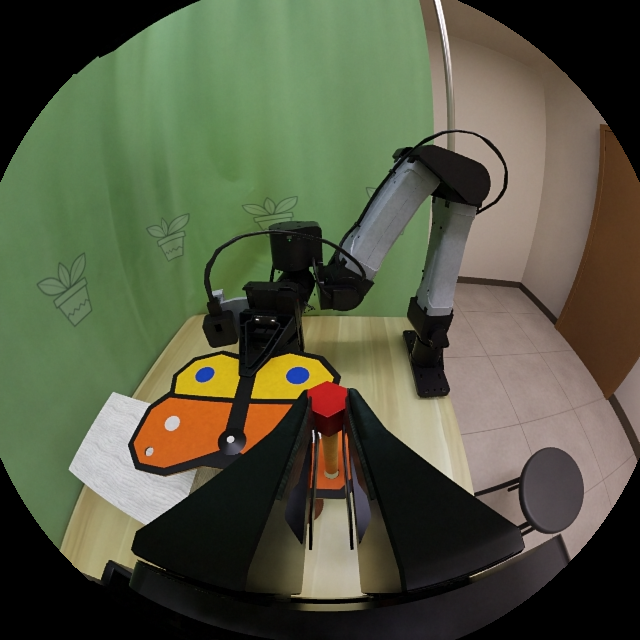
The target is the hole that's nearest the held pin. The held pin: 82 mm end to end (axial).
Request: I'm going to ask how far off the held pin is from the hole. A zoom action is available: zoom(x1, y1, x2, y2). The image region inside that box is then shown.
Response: zoom(290, 420, 390, 520)
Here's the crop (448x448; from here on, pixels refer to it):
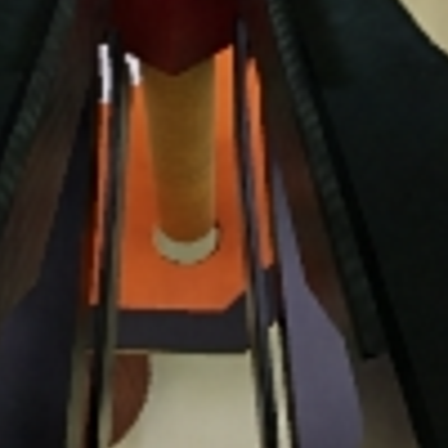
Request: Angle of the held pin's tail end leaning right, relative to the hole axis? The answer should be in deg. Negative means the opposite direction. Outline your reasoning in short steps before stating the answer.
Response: Leading end at [186, 221]
50 mm back along its center line: [177, 73]
If it were straight, that would be at [183, 74]
The difference has a component of 6.1 px left
At about 9.53 px/mm, that's 6.1 / 9.53 = 0.6 mm
Its tail end leans asin(0.6 / 50) = 1° that way, so its leading end points right
Final answer: -1
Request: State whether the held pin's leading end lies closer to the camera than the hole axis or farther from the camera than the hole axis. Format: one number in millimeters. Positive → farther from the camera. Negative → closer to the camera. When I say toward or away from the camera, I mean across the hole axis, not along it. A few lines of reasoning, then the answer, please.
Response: Leading end at [186, 221], hole at [186, 234]
Gap along the axis ≈ 11.4 mm
Pushed straight in, it lands at [187, 244]
Its miss has a component of 9.6 px closer to the camera
Scale that way ≈ 5.86 px/mm
Offset = 9.6 / 5.86 = 1.6 mm
Final answer: -1.6
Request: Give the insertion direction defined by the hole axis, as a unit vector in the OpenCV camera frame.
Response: [0.05, 0.81, 0.58]
